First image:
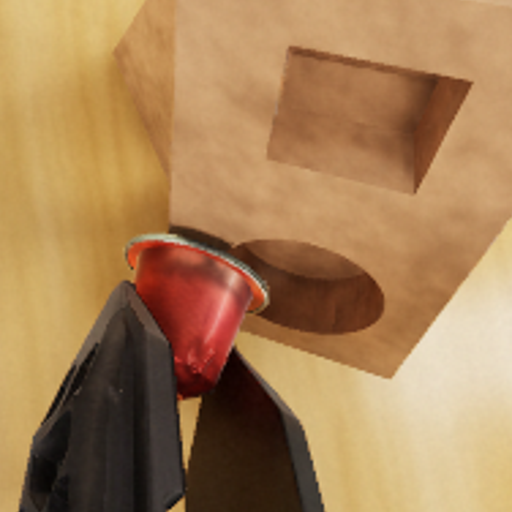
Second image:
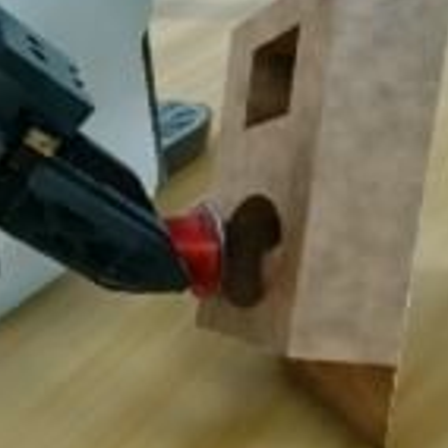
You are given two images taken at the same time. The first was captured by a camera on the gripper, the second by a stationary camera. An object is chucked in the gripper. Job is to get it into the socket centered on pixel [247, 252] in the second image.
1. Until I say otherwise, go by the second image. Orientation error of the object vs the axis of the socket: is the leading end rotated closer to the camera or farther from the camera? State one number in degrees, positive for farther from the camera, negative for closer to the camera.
0

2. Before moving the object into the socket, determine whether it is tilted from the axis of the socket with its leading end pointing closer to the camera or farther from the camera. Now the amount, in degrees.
0°

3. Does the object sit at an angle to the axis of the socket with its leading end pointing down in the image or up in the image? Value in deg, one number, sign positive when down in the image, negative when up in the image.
-7

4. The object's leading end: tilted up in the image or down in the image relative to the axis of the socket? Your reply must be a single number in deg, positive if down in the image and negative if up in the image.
-7

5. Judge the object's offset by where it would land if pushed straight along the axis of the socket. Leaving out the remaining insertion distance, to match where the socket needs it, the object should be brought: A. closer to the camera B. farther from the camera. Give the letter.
A

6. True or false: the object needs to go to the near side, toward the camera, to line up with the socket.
True

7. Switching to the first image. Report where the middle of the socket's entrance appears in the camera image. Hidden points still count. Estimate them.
(297, 289)

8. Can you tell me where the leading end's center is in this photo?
(195, 273)

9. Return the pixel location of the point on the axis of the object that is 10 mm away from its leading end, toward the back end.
(182, 311)

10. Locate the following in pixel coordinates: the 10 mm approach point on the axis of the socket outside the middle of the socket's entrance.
(291, 328)

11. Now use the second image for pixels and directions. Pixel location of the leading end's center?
(204, 250)

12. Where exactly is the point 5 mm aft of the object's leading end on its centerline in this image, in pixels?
(191, 251)

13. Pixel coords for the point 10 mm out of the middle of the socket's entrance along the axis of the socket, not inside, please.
(219, 249)

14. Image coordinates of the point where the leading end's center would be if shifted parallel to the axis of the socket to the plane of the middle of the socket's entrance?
(213, 251)

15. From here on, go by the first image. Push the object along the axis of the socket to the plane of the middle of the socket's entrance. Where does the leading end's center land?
(199, 260)

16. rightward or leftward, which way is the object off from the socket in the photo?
leftward

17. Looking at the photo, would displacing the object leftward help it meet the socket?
No
